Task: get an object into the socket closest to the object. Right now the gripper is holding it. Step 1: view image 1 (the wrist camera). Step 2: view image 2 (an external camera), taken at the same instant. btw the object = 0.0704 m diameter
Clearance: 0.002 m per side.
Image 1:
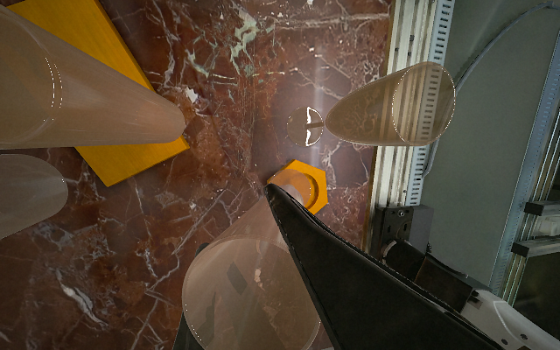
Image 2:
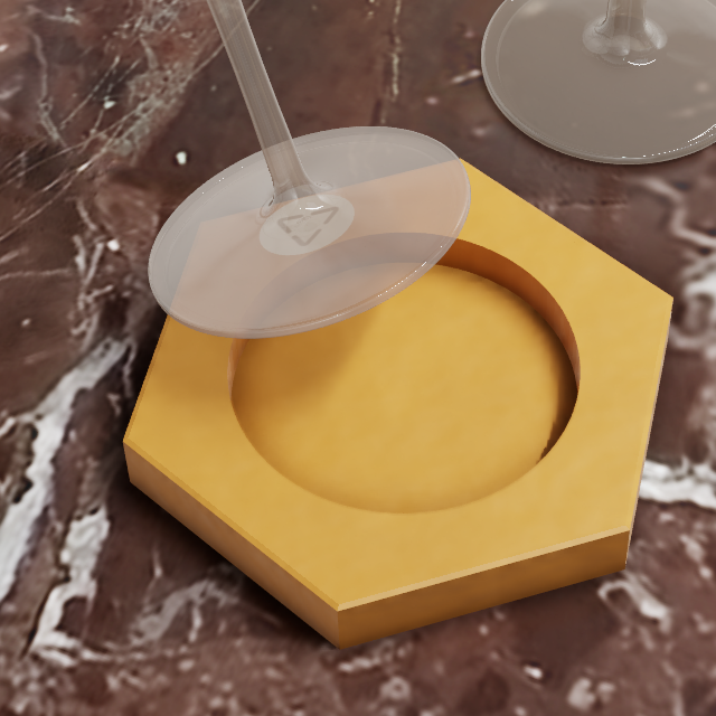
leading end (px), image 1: [289, 190]
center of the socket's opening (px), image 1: [299, 193]
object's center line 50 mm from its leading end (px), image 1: [287, 195]
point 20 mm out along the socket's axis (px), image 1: [303, 196]
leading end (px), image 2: [309, 231]
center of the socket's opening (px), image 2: [403, 366]
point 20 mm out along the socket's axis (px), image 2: [402, 306]
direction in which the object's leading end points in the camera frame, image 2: [0.28, 0.76, 0.59]
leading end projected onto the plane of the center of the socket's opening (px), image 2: [313, 290]
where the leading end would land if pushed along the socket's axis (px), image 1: [286, 187]
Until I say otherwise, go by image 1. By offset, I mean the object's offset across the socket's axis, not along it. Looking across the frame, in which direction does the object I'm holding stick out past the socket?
To the left.
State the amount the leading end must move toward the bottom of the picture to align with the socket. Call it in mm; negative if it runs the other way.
12.5
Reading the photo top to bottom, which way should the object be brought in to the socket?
Toward the bottom
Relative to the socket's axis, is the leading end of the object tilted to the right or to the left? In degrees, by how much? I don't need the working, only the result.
right, 19 deg
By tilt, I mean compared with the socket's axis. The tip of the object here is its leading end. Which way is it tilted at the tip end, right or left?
right
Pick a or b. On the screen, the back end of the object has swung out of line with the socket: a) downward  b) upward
b
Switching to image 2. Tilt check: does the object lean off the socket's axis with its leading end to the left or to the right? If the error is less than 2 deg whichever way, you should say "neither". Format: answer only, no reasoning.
right
